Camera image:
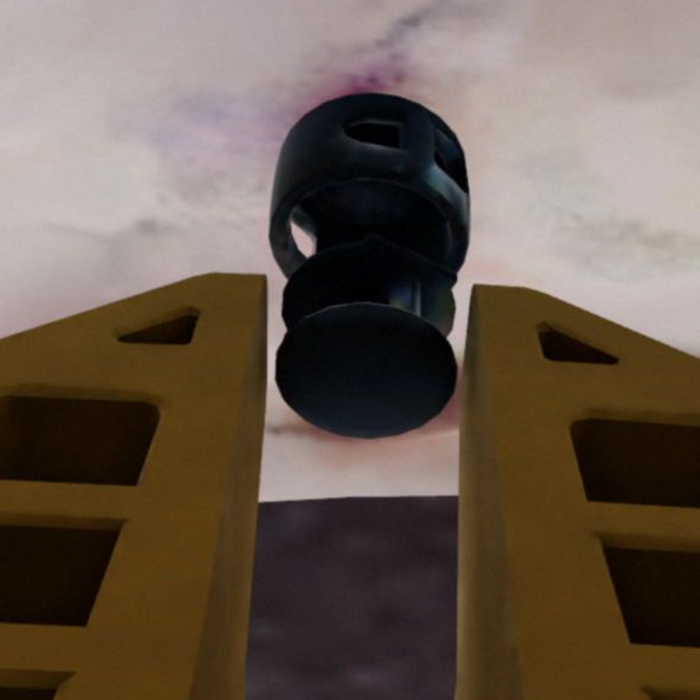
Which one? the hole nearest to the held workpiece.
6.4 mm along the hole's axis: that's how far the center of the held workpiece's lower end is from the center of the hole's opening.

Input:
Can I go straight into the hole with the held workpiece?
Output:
Yes. It's lined up and straight, so slide it straight in.
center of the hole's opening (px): (368, 245)
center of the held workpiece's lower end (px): (368, 303)
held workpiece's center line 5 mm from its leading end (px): (366, 353)
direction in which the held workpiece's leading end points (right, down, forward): [0.04, -0.57, 0.82]
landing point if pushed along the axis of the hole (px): (371, 245)
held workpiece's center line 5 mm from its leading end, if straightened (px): (366, 353)
